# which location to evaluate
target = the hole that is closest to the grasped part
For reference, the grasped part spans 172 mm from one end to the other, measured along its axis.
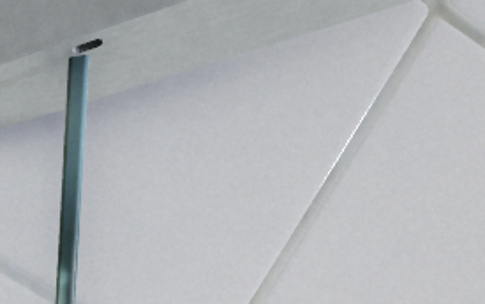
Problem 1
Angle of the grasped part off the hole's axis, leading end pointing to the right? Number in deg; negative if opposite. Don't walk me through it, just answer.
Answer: +9

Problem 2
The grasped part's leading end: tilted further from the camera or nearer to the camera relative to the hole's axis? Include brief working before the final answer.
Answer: If it were straight, the grasped part would be seen about 72° from end-on
It's seen about 61° from end-on
Its rear end leans 72 - 61 = 11° nearer to the camera, so its leading end points further from the camera
=> further

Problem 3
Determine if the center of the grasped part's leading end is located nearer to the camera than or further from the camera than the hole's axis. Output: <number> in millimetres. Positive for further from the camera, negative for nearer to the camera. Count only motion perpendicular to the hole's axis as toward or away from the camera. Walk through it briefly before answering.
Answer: Leading end at (78, 59), hole at (87, 46)
Gap along the axis ≈ 1.3 mm
Pushed straight in, it lands at (78, 52)
Its miss has a component of 3.1 px further from the camera
Scale that way ≈ 1.82 px/mm
Offset = 3.1 / 1.82 = 1.7 mm
=> +1.7
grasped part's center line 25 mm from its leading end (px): (71, 182)
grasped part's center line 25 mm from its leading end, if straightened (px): (91, 187)
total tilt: 15 degrees
